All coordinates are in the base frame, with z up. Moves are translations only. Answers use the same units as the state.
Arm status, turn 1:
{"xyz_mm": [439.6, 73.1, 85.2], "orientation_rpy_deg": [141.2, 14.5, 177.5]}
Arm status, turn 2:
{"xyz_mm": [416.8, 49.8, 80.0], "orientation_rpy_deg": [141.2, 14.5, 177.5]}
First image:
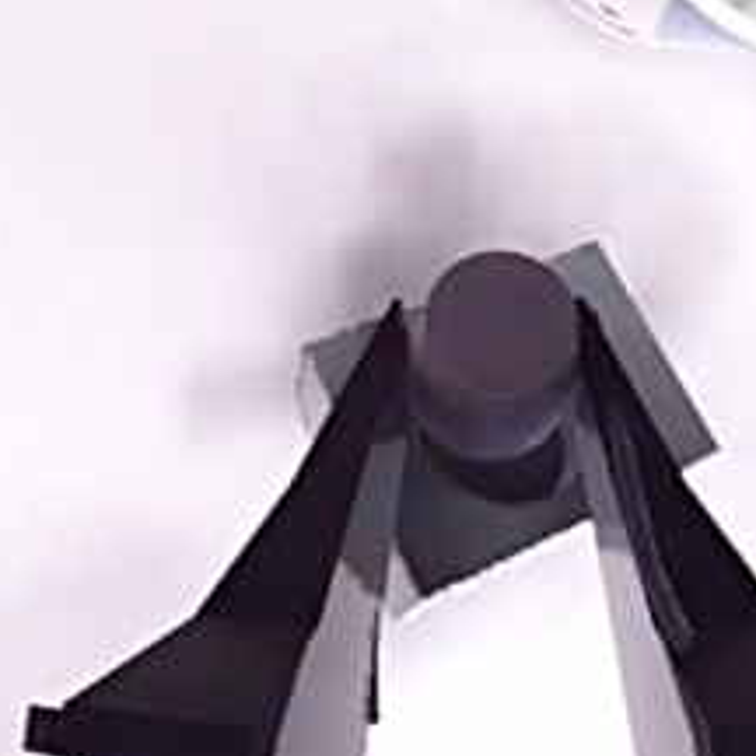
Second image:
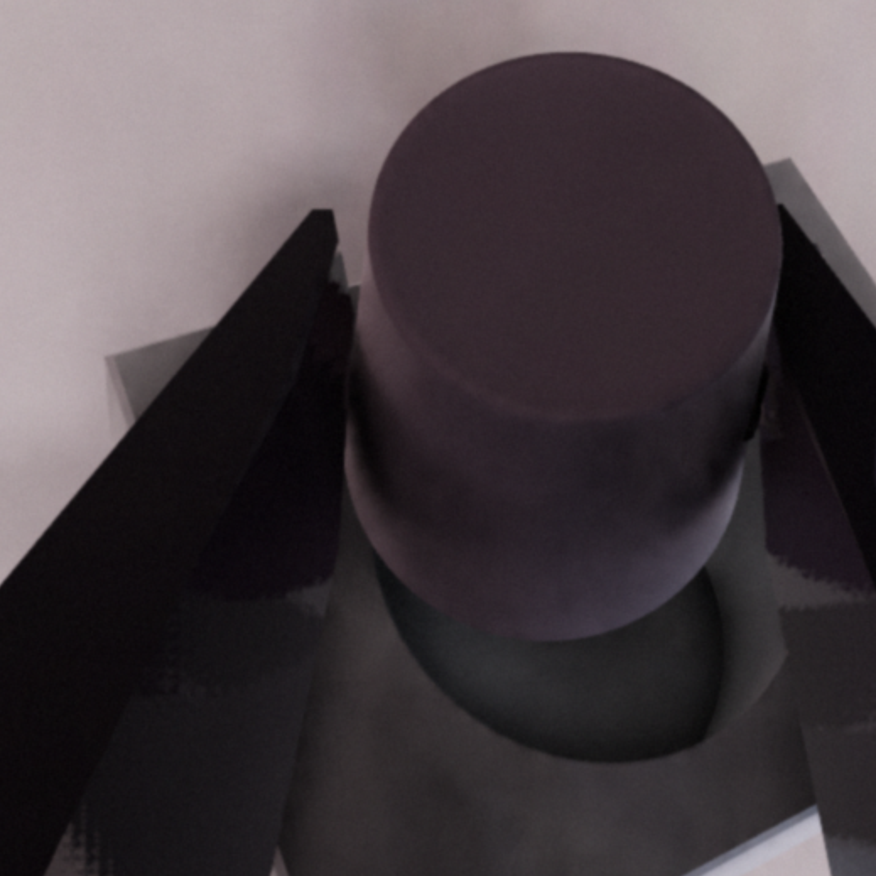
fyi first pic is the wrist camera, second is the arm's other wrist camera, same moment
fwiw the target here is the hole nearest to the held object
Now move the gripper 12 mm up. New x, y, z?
[416.8, 49.8, 92.0]

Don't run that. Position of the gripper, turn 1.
[439.6, 73.1, 85.2]

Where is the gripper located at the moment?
[416.8, 49.8, 80.0]
